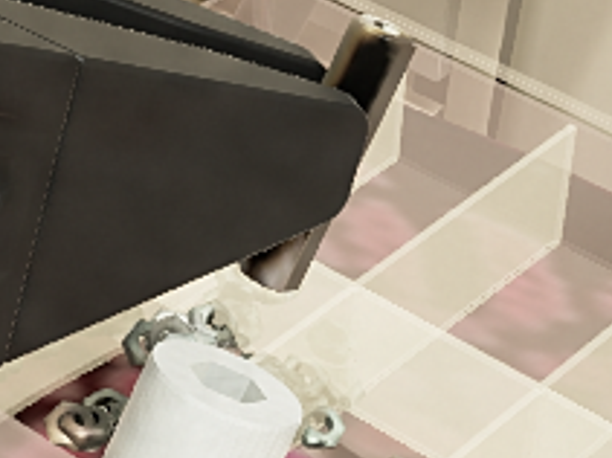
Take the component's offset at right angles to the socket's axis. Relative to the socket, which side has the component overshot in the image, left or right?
Left

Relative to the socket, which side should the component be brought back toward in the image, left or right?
Right

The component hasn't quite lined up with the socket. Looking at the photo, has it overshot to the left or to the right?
It has overshot to the left.

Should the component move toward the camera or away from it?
away

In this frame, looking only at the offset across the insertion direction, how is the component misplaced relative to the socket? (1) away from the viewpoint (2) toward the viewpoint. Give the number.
2

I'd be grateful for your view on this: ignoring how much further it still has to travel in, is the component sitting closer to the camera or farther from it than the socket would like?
closer
